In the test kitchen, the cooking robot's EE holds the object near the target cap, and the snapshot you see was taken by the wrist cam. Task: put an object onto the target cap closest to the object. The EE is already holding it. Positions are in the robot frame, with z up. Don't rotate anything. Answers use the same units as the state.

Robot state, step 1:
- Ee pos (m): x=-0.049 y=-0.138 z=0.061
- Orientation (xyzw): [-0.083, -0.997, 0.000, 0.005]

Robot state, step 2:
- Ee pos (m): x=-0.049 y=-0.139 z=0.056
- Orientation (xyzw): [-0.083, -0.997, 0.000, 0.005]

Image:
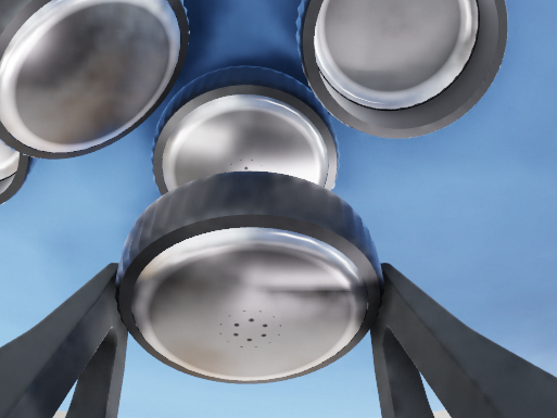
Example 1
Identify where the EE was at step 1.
x=-0.049 y=-0.138 z=0.061
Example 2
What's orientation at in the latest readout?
[-0.083, -0.997, 0.000, 0.005]
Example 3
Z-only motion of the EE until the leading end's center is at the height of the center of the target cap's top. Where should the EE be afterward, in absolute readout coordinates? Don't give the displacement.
x=-0.049 y=-0.139 z=0.018
